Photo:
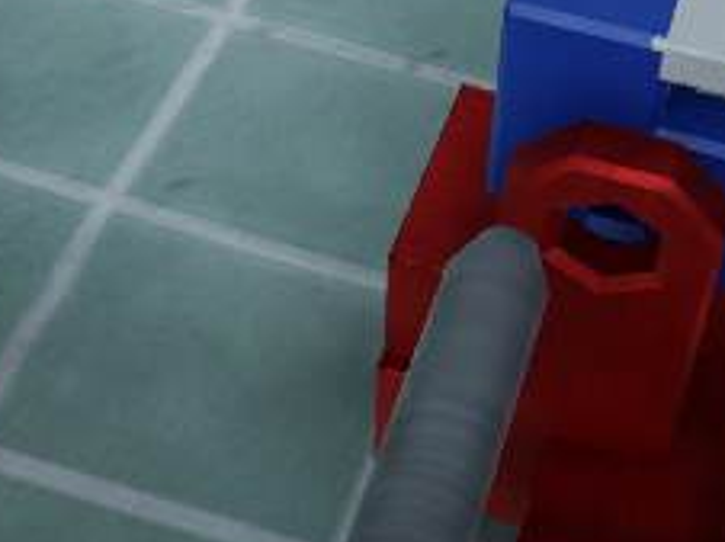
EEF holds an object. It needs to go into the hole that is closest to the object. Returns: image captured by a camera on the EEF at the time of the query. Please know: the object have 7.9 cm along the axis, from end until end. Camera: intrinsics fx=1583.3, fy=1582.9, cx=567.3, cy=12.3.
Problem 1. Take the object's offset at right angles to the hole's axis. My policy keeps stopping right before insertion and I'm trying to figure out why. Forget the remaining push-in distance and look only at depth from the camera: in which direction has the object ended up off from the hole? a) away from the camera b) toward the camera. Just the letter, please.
b
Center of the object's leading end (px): (510, 244)
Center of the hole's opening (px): (605, 249)
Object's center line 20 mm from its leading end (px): (436, 463)
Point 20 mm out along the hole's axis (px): (545, 452)
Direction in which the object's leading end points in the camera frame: [0.23, -0.64, 0.74]
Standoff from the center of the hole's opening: 7 mm
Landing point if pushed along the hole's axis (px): (534, 176)
